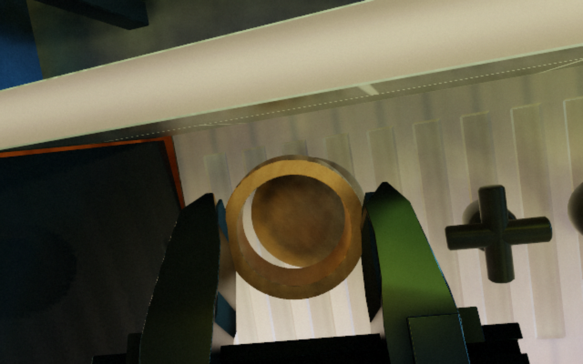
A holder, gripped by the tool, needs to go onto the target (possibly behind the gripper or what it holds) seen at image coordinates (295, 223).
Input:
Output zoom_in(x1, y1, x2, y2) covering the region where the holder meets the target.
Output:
zoom_in(210, 110, 440, 340)
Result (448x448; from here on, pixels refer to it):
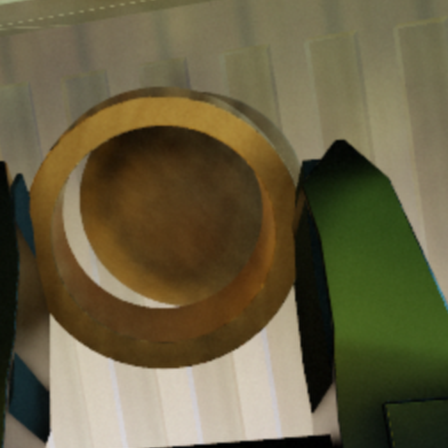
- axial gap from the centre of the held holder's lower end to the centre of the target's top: 5 mm
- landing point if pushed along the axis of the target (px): (168, 206)
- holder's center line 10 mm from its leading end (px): (163, 226)
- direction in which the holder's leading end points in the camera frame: [0.00, -0.14, 0.99]
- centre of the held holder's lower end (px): (162, 212)
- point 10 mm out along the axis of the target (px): (152, 234)

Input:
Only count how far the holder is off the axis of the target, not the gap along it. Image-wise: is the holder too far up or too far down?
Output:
Too far up

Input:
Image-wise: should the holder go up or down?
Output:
Down
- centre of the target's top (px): (166, 220)

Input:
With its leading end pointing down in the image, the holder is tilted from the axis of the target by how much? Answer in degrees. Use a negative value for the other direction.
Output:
0

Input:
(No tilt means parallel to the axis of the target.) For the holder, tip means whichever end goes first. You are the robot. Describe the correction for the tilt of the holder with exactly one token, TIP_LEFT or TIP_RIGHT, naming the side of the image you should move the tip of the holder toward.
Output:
TIP_RIGHT

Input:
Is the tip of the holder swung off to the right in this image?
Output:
No.
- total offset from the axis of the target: 3 mm
